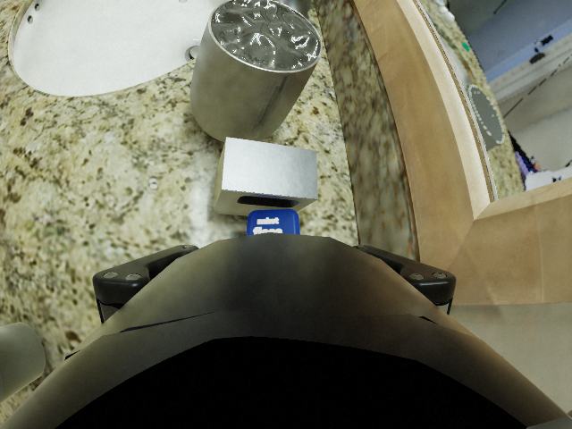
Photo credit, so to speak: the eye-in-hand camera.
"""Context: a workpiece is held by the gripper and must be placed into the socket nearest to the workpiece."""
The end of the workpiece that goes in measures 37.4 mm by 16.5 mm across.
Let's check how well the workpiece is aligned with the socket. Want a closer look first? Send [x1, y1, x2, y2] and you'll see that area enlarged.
[210, 150, 350, 290]
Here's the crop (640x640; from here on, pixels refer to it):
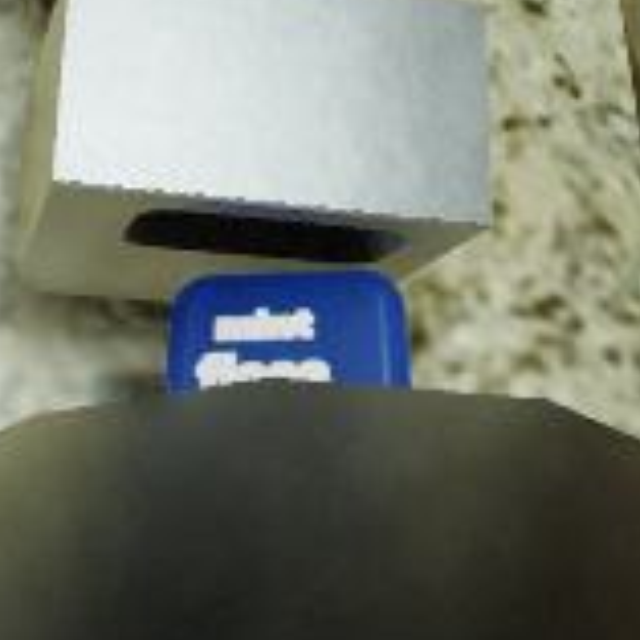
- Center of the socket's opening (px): [265, 239]
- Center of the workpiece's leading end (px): [290, 285]
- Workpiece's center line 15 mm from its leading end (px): [288, 374]
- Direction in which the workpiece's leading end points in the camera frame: [0.00, -0.89, 0.45]
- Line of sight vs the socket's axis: 75°
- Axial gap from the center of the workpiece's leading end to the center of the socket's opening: 6 mm
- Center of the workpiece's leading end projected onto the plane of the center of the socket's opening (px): [290, 250]
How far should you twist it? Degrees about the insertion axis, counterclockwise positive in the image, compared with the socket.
-23
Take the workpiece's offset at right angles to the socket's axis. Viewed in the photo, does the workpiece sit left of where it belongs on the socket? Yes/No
No
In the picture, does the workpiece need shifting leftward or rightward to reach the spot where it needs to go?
It needs shifting leftward.
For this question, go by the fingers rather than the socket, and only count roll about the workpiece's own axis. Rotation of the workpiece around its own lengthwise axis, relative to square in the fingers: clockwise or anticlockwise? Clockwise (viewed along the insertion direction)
Anticlockwise
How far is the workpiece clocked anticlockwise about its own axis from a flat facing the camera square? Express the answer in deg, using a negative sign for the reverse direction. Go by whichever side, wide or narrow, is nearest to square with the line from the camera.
+6
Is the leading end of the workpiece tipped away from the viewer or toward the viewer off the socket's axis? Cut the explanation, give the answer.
Away
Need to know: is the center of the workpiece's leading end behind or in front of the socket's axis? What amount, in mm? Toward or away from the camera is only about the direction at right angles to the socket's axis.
Can't tell exactly from this view: probably between 4 mm behind and 14 mm behind. A closer look or another angle would help.
